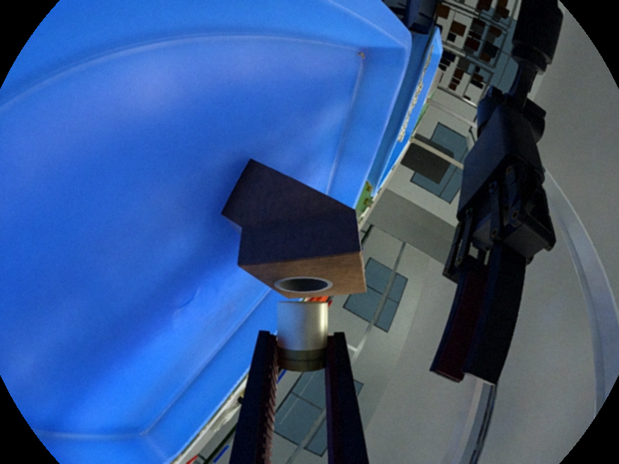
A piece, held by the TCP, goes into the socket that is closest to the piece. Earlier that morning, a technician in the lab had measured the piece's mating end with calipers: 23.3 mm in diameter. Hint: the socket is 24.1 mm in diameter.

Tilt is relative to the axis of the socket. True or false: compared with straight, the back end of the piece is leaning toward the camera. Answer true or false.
false
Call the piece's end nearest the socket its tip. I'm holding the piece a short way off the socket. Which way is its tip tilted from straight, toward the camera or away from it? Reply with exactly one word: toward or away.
toward
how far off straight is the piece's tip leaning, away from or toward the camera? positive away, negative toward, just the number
-14°
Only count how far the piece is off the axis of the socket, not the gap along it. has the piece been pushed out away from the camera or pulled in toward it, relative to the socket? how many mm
pulled in toward the camera, 5.8 mm
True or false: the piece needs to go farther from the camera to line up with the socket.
True
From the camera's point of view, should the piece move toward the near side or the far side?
Toward the far side.
